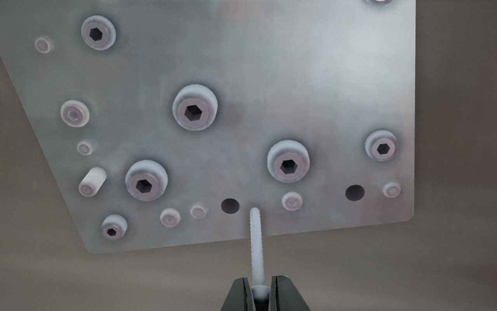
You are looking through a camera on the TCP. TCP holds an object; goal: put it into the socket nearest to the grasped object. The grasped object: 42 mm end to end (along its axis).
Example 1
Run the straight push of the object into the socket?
Not yet. Tilt the object's back end 3 degrees left, pivoting on its leading end. Move the object 8.1 mm left. Then guide it straight in.
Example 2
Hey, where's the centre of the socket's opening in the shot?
(230, 206)
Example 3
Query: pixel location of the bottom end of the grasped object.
(254, 210)
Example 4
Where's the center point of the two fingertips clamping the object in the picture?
(259, 300)
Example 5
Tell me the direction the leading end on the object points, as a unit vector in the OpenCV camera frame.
[-0.02, -0.44, 0.90]
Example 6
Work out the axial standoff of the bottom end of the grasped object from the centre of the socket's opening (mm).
2.0 mm
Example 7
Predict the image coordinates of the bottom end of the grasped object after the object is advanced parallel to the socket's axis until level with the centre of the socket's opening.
(254, 207)
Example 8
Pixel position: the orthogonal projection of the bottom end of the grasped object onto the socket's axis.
(229, 209)
